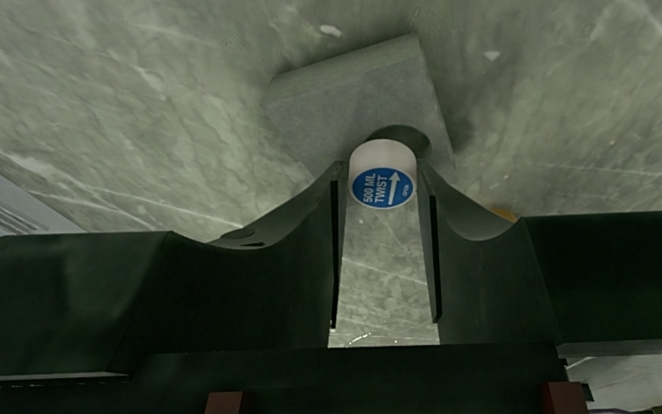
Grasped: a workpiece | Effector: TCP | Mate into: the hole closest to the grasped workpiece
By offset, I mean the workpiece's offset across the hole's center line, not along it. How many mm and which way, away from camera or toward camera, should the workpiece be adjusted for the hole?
5.1 mm toward the camera.

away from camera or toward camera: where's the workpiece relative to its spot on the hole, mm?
away from camera, 5.1 mm
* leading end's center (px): [383, 163]
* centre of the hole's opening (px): [397, 151]
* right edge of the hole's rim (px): [432, 152]
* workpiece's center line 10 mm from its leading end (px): [382, 180]
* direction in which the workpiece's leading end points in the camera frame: [-0.02, -0.68, 0.74]
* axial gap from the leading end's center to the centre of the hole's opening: 2.6 mm
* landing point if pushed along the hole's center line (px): [383, 159]
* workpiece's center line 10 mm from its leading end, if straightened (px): [382, 180]
